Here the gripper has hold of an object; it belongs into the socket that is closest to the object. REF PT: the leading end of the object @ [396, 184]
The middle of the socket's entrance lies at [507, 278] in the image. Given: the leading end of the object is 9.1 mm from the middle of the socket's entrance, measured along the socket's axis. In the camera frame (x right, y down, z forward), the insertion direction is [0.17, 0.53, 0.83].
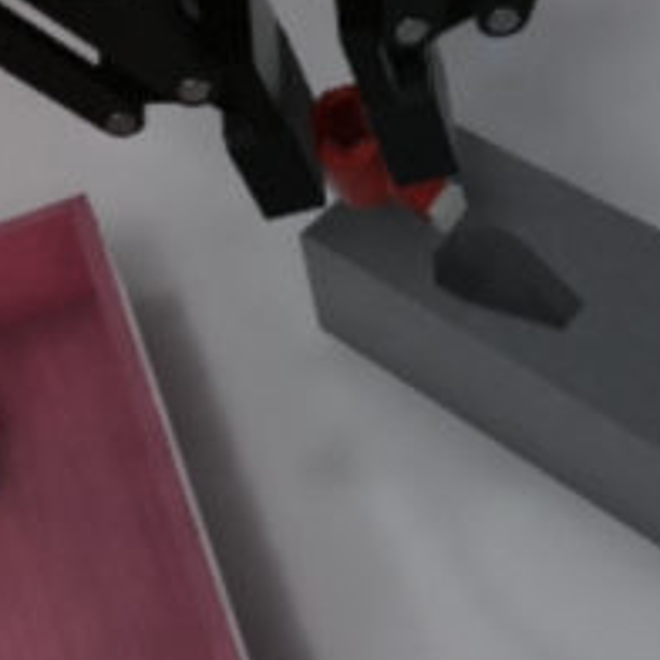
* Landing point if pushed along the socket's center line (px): [401, 226]
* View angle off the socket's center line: 38.4°

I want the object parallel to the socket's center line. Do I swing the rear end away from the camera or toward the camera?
Away

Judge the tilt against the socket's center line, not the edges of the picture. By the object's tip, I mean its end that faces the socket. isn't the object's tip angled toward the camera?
no

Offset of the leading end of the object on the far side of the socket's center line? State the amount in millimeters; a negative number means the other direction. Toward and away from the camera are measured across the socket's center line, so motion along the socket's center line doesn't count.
11.6

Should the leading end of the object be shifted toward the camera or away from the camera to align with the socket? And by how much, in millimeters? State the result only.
11.6 mm toward
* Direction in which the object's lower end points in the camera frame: [0.30, 0.24, 0.92]

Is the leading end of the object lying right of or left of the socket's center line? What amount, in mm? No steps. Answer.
14.4 mm left

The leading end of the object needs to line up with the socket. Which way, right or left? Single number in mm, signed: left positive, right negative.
-14.4
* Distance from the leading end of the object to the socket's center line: 18.5 mm
